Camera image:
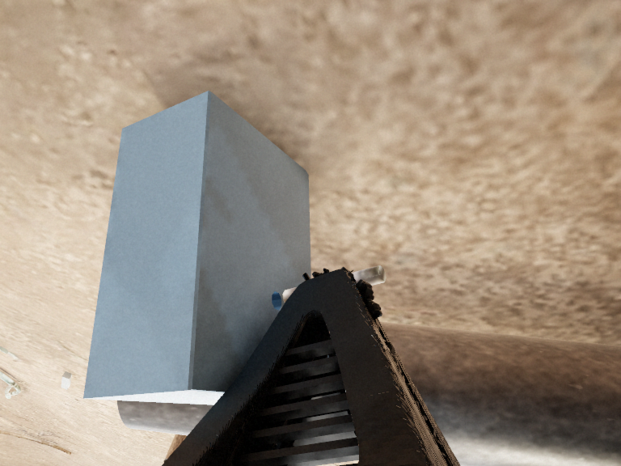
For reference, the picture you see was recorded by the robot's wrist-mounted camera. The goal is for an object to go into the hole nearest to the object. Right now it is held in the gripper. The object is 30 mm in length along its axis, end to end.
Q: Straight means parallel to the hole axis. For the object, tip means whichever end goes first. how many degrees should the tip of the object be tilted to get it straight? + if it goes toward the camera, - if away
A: -2°
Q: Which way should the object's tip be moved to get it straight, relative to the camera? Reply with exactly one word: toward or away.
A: away
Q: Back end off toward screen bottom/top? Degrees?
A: Toward screen top, 4°
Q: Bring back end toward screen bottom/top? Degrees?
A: Toward screen bottom, 4°
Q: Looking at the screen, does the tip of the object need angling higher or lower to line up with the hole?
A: Higher
